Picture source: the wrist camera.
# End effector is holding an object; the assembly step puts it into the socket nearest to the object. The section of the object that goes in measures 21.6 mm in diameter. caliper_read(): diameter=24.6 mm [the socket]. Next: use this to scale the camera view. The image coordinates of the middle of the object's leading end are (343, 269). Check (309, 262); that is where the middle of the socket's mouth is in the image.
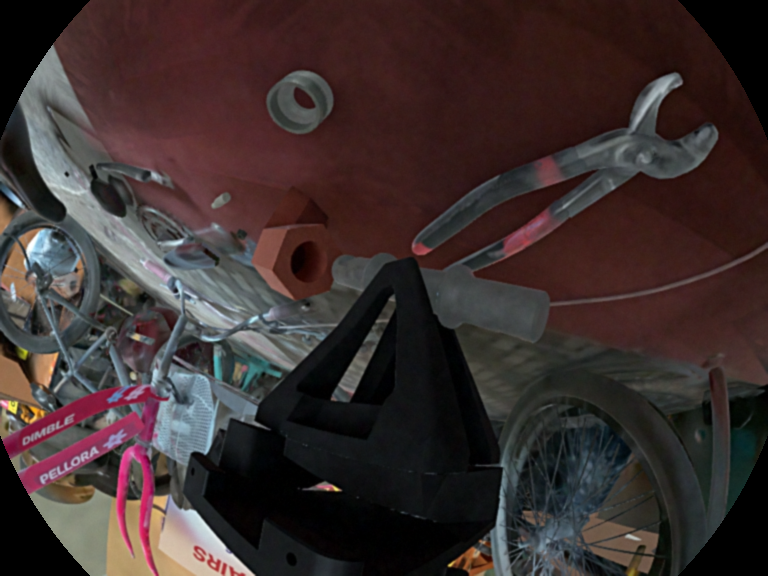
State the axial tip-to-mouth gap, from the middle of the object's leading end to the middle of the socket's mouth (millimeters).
22.2 mm

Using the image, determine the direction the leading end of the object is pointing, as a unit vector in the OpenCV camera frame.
[-0.68, -0.18, 0.71]

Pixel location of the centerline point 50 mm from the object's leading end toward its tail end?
(412, 285)

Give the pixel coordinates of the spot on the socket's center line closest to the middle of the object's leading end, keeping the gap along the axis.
(328, 266)

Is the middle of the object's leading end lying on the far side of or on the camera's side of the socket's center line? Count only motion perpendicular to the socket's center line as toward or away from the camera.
Far side

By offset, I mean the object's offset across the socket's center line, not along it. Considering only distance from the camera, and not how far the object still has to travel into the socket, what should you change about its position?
Move it closer to the camera

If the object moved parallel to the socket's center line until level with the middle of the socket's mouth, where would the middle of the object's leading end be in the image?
(322, 264)

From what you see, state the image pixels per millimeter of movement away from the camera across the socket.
1.5
